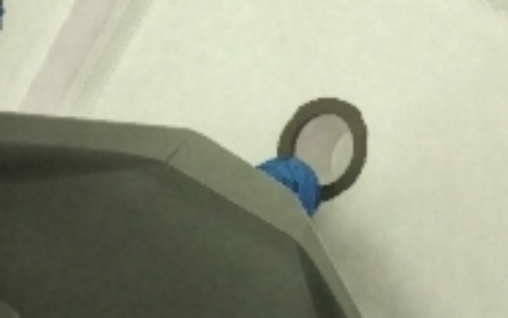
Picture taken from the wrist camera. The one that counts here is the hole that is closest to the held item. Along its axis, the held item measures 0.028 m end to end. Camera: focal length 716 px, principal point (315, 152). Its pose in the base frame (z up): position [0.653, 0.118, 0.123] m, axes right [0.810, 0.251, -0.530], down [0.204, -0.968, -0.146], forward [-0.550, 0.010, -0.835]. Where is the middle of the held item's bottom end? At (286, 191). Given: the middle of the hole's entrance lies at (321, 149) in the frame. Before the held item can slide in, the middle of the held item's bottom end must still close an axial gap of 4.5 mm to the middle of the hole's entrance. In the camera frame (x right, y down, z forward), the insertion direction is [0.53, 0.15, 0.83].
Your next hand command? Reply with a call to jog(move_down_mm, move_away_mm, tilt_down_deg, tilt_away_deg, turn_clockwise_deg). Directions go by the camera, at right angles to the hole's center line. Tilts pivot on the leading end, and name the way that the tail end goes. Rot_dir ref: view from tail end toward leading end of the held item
jog(-5.7, -0.4, -14, 19, 0)
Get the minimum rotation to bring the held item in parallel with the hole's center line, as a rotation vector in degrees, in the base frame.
[-14, -19, 0]
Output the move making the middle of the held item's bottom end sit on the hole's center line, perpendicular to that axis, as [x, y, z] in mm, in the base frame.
[0.2, 5.7, 0.0]
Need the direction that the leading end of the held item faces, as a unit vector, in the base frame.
[-0.32, 0.24, -0.92]
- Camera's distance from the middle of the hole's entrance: 8.6 cm
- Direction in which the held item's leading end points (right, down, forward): [0.29, -0.16, 0.94]
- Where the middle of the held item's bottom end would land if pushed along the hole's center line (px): (307, 194)
